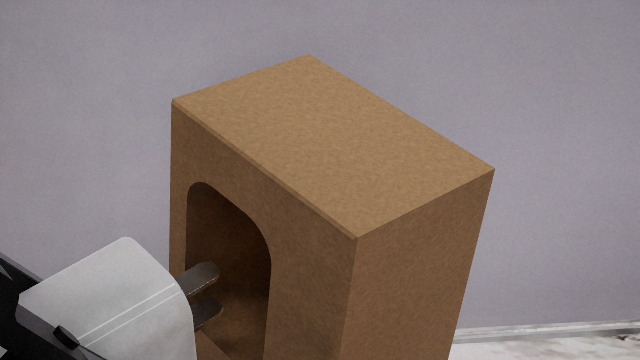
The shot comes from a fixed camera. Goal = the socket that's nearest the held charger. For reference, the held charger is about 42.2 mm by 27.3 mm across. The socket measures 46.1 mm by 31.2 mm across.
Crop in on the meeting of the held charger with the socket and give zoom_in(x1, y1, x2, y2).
zoom_in(20, 70, 310, 360)
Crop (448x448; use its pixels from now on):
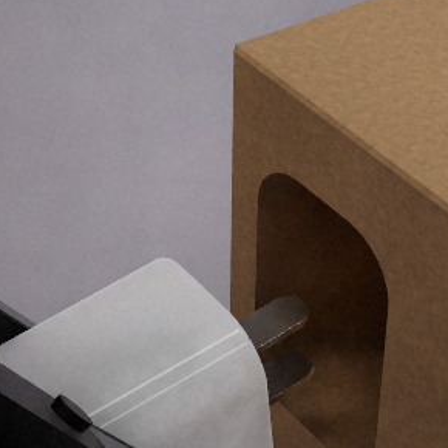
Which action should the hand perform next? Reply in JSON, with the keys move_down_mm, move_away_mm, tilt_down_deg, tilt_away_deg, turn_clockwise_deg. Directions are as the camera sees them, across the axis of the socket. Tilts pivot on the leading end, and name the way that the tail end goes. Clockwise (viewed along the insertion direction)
{"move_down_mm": -0.6, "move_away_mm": -2.0, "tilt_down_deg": -5, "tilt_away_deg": -6, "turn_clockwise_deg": -2}
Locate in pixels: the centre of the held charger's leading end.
(305, 332)
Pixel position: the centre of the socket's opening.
(316, 323)
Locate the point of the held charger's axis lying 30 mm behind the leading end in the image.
(137, 436)
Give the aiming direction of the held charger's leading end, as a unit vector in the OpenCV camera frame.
[0.74, -0.43, 0.51]
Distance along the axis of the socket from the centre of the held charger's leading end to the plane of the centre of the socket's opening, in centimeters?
0.12 cm
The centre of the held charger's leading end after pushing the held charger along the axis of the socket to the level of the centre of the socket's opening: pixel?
(312, 329)
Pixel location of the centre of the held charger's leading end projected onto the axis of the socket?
(309, 326)
